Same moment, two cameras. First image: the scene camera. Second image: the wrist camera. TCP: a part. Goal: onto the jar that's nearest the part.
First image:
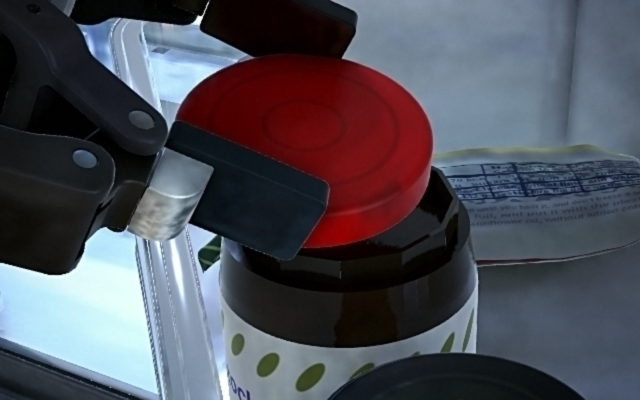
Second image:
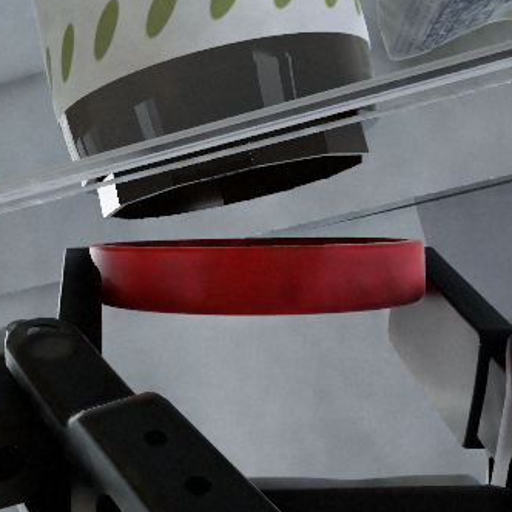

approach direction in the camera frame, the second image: [-0.20, -0.96, 0.19]
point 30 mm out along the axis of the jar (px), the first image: [342, 91]
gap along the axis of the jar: 12 mm
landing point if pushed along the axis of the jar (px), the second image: [238, 184]
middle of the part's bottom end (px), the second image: [251, 241]
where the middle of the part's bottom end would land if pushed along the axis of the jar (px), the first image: [304, 199]
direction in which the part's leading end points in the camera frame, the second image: [-0.02, -1.00, 0.09]
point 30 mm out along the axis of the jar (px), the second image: [268, 332]
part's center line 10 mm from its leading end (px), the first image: [304, 128]
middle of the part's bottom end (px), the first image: [302, 159]
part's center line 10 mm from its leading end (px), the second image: [253, 292]

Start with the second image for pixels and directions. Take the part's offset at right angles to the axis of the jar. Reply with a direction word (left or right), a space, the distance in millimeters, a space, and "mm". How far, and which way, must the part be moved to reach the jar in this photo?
left 1 mm

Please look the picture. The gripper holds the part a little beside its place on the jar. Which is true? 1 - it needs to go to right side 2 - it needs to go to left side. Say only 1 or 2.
2

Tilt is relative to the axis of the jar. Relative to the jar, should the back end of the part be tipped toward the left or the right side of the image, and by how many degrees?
Toward the right side, 11.1 degrees
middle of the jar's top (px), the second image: [236, 190]
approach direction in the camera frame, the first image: [0.04, 0.85, 0.52]

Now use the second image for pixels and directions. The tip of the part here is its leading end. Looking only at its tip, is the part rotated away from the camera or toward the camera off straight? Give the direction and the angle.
Toward the camera, 4.5°

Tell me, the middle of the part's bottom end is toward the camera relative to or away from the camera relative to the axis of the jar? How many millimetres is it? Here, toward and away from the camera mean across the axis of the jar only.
toward, 10 mm
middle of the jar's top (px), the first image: [345, 197]
